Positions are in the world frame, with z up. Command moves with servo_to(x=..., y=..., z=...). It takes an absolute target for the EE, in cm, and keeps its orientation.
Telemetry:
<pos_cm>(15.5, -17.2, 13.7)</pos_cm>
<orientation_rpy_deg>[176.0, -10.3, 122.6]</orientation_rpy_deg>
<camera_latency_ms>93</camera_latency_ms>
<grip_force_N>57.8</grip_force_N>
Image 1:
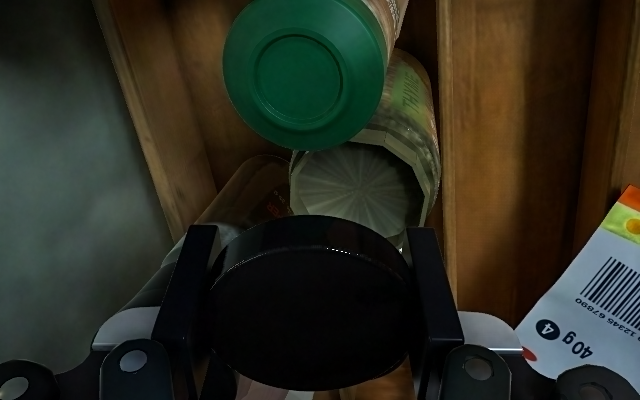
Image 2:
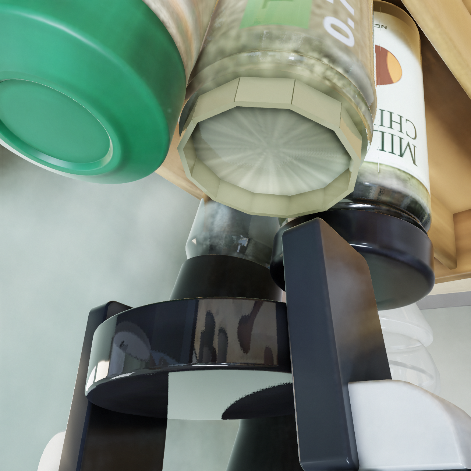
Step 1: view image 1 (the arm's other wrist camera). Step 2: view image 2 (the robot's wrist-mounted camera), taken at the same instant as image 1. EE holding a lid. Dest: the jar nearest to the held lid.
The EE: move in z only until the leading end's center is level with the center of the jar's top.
servo_to(x=15.5, y=-17.2, z=9.5)
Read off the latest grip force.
57.8 N
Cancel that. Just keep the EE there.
servo_to(x=15.5, y=-17.2, z=13.7)
